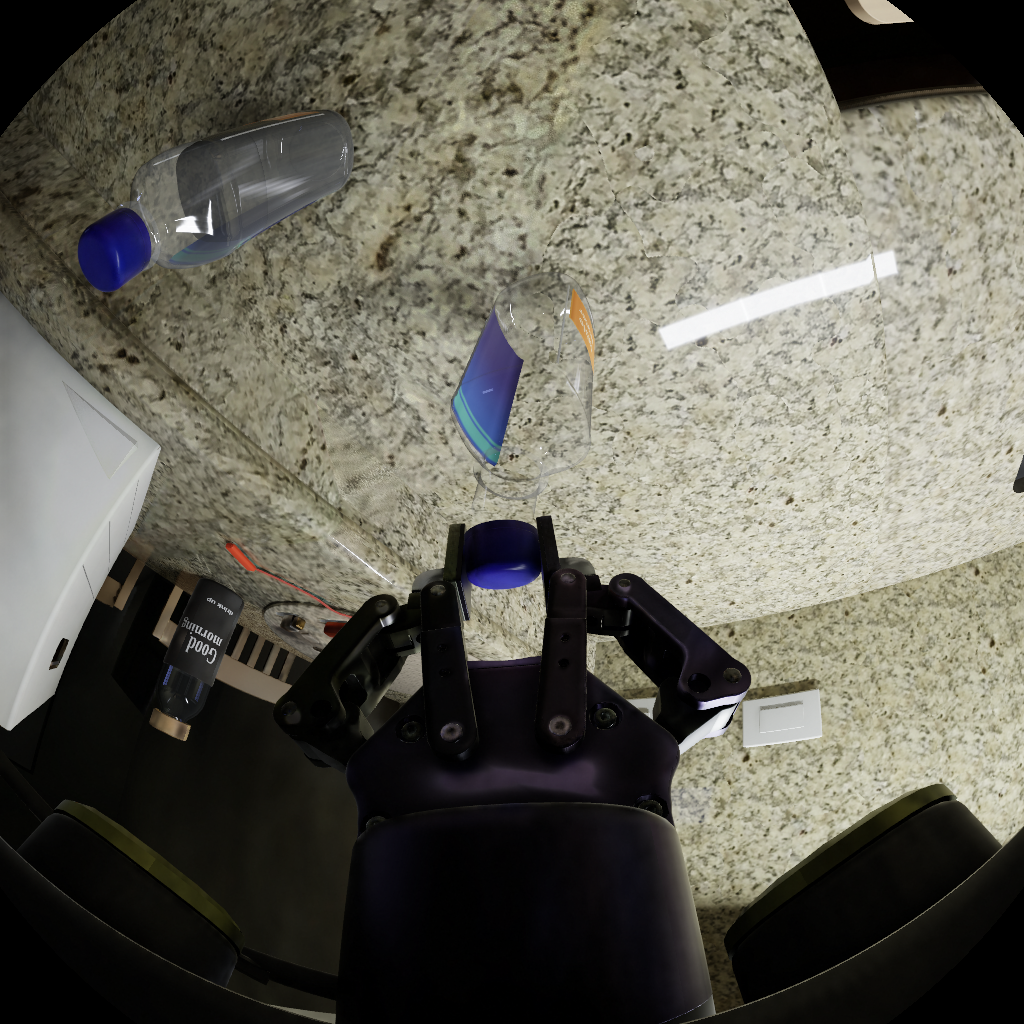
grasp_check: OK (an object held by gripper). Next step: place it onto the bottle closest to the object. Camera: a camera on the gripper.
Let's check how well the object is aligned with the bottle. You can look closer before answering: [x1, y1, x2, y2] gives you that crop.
[420, 430, 610, 620]
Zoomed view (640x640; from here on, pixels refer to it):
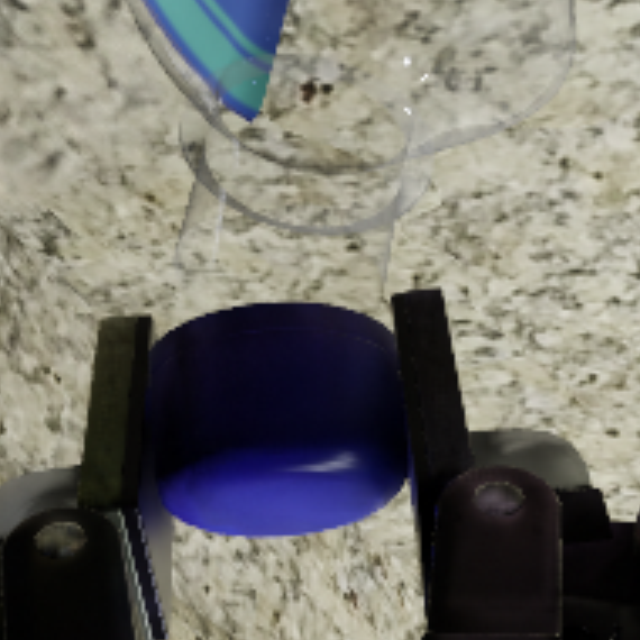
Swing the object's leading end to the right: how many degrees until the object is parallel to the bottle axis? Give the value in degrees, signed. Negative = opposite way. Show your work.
Leading end at x=271, y=356
10 mm back along its center line: x=277, y=432
If it were straight, that would be at x=256, y=425
The difference has a component of 21.7 px to the right
At about 8.45 px/mm, that's 21.7 / 8.45 = 2.6 mm
Its tail end leans asin(2.6 / 10) = 15° that way, so its leading end points to the left
=> 15
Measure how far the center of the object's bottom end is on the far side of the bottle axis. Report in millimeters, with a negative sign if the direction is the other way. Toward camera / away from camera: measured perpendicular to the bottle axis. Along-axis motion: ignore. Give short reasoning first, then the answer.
Leading end at x=271, y=356, bottle at x=303, y=163
Gap along the axis ≈ 23.6 mm
Pushed straight on, it lands at x=303, y=207
Its miss has a component of 43.7 px further from the camera
Scale that way ≈ 4.95 px/mm
Offset = 43.7 / 4.95 = 8.8 mm
=> 8.8
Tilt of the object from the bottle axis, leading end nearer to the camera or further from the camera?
nearer
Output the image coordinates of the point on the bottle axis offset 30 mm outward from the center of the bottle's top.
x=260, y=358
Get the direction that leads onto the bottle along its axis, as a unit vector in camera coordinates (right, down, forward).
[0.16, -0.79, 0.59]
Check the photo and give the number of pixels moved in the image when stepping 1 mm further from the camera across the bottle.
5.1
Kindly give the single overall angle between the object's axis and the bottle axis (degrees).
17
